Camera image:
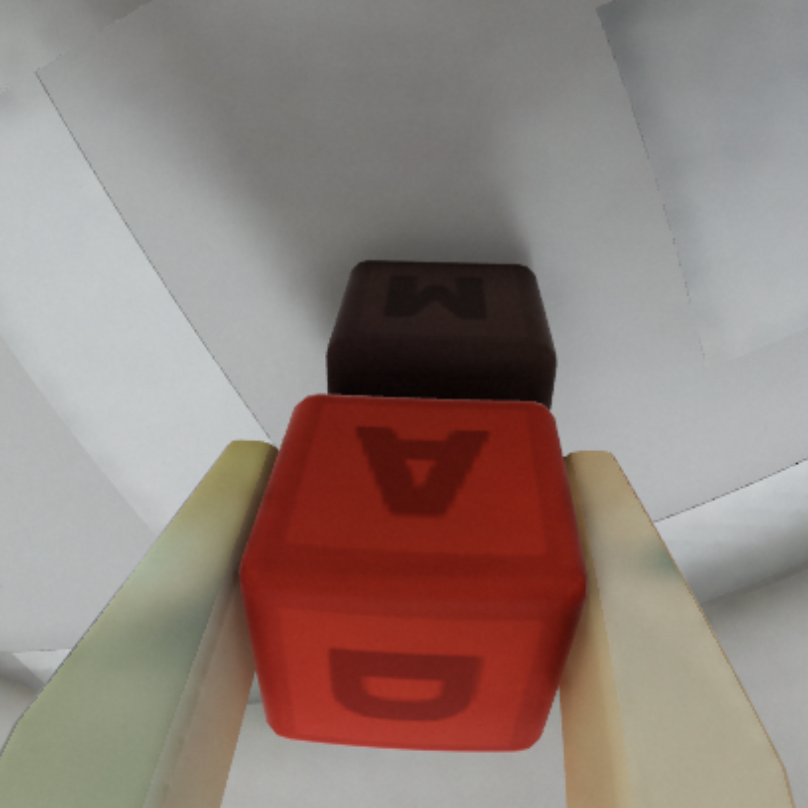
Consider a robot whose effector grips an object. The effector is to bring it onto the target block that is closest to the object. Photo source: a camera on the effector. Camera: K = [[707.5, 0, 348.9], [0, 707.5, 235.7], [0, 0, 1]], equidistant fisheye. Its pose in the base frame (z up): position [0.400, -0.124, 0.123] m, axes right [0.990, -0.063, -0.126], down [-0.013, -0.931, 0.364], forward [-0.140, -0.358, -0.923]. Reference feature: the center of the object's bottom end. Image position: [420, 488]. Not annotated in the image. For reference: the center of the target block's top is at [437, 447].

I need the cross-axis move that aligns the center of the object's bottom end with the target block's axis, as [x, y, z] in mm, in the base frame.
[2.1, 0.5, 0.0]
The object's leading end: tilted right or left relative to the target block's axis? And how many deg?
0°
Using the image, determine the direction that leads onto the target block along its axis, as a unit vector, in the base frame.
[0.00, 0.00, -1.00]
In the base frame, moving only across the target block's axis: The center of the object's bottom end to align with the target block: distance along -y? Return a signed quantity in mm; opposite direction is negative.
-0.5
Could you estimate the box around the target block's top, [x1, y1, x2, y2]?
[328, 353, 555, 524]
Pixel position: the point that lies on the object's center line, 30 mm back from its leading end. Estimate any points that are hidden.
[408, 657]
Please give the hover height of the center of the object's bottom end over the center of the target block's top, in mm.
9.0 mm
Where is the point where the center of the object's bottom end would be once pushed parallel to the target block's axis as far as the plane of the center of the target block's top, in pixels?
[423, 449]
